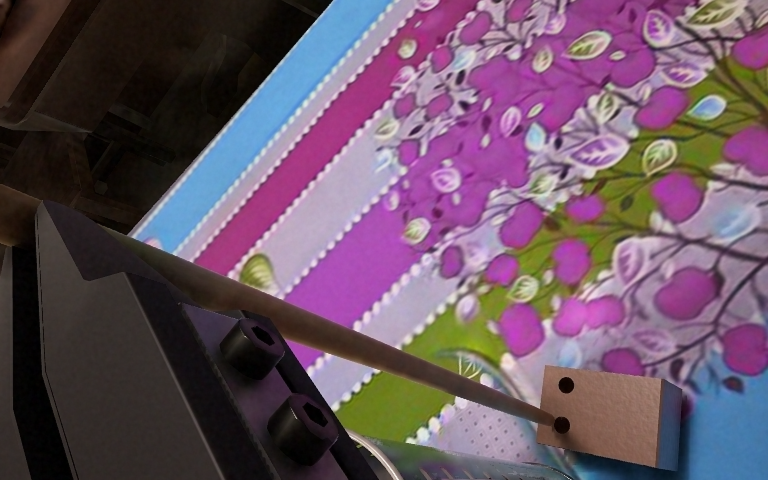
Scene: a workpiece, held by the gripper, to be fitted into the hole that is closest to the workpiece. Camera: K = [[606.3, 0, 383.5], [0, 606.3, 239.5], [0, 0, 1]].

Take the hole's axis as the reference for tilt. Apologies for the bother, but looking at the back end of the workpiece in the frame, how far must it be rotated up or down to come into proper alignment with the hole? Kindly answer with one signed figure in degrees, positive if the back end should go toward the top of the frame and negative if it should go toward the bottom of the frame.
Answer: -2°

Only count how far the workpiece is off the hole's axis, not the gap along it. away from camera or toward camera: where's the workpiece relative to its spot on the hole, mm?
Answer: away from camera, 3 mm

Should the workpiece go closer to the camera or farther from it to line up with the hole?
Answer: Closer

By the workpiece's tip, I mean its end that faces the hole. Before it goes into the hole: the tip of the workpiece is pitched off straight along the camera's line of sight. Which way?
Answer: Away from the lens

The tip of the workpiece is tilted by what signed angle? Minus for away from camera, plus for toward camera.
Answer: -4°

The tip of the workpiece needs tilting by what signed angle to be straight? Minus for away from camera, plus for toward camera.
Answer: +4°

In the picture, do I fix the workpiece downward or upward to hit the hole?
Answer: Fix it downward in the picture.

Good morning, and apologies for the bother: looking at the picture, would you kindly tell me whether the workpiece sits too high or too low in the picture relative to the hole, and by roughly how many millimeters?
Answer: Too high, by 1 mm
